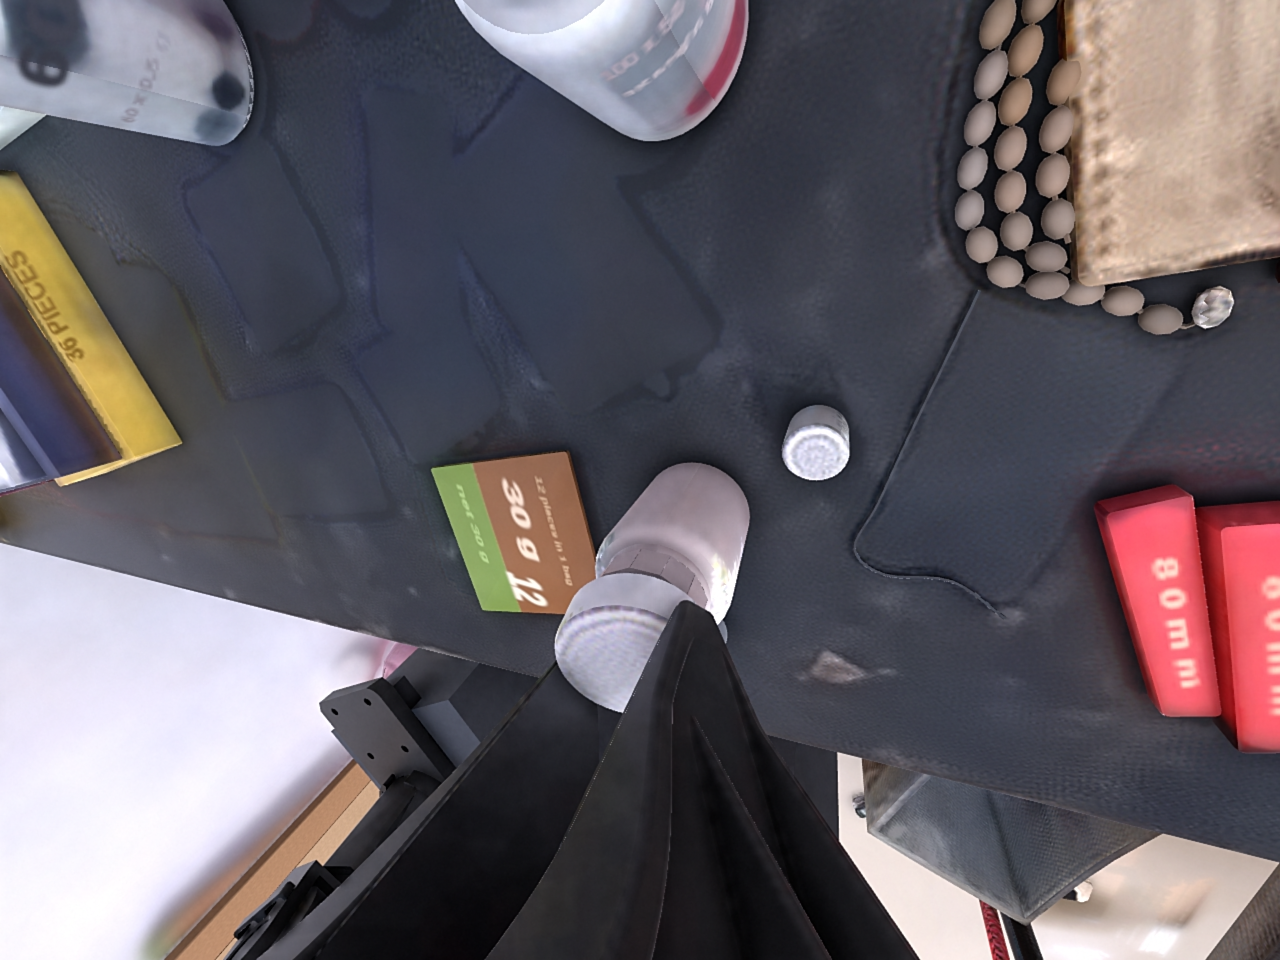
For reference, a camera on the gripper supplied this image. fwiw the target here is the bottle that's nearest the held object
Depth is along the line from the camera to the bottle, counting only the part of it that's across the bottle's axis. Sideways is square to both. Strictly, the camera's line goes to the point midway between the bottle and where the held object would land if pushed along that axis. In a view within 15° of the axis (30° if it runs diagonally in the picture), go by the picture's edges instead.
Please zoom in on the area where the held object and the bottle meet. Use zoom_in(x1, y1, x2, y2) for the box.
zoom_in(520, 490, 740, 710)
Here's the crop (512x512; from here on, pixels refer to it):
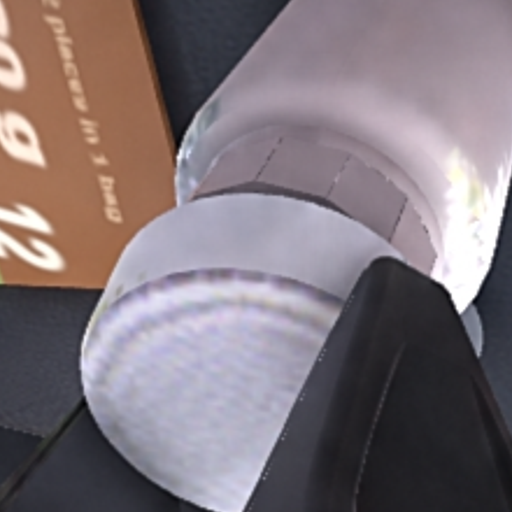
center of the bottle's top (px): (282, 301)
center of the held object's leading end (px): (275, 317)
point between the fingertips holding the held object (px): (249, 343)
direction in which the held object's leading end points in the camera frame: [0.18, -0.46, 0.87]
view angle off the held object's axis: 45°
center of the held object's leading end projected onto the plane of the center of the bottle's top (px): (284, 299)
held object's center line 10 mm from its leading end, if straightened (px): (244, 378)
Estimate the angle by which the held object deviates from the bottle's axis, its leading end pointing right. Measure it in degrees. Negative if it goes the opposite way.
-9
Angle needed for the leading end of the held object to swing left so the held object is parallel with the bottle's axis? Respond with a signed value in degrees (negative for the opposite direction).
-9
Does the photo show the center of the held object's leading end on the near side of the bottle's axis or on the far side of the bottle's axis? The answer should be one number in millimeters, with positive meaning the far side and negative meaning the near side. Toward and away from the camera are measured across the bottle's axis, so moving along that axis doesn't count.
-0.3
